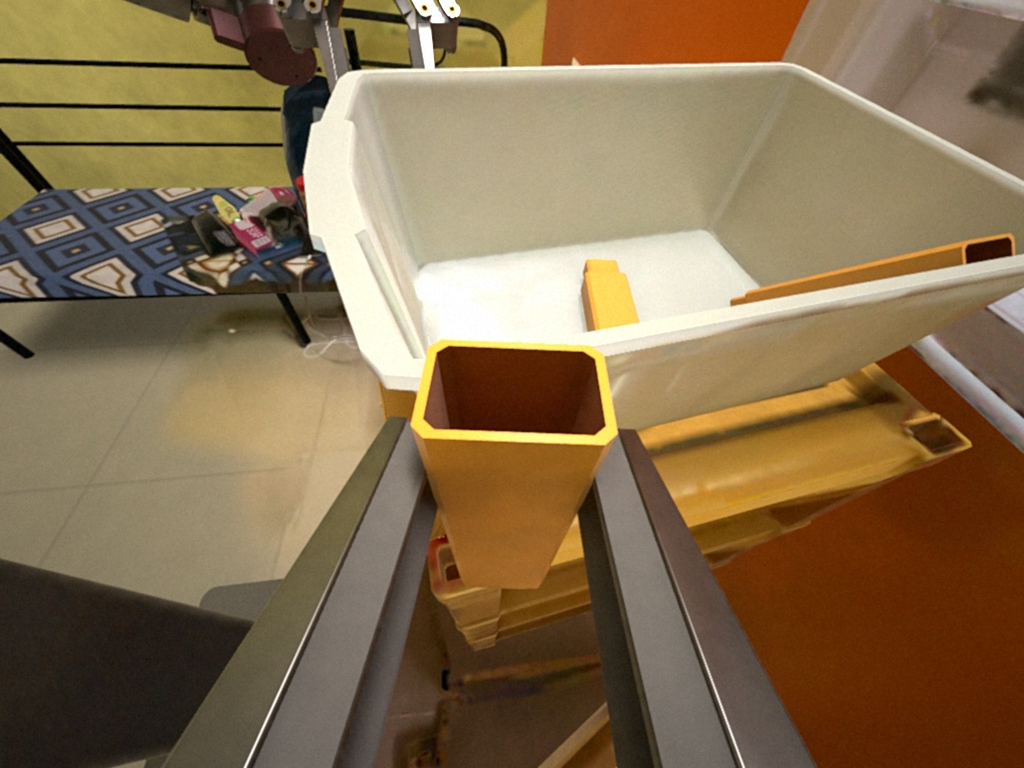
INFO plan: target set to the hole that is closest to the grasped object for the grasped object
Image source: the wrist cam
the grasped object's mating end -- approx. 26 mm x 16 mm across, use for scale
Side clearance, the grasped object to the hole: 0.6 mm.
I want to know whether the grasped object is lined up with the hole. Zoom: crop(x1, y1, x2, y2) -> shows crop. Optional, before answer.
crop(340, 490, 590, 740)
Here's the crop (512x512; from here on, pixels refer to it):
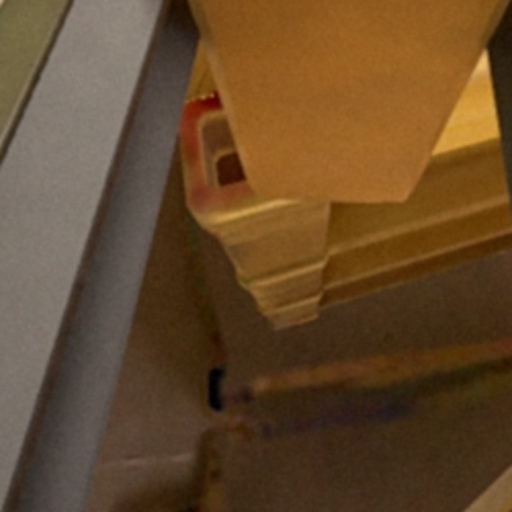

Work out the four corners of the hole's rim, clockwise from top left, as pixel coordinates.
(195, 114), (306, 86), (322, 160), (205, 192)

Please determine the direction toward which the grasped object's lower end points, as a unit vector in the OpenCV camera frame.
[-0.04, 0.62, 0.78]

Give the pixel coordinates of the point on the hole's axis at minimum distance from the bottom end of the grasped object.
(257, 135)

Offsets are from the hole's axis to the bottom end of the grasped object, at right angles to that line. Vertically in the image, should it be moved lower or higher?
Higher

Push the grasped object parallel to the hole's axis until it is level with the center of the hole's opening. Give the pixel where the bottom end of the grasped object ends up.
(331, 164)

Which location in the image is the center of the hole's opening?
(258, 137)

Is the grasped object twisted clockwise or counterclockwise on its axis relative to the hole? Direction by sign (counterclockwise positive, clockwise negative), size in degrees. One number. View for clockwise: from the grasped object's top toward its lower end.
-16

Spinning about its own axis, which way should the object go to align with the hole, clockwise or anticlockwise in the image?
It should go anticlockwise.

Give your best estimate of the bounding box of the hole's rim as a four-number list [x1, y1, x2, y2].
[195, 86, 322, 192]

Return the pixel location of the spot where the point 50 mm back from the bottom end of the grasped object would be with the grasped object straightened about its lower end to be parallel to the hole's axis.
(338, 99)

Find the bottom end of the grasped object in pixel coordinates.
(331, 162)

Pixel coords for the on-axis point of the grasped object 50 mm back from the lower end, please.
(336, 98)
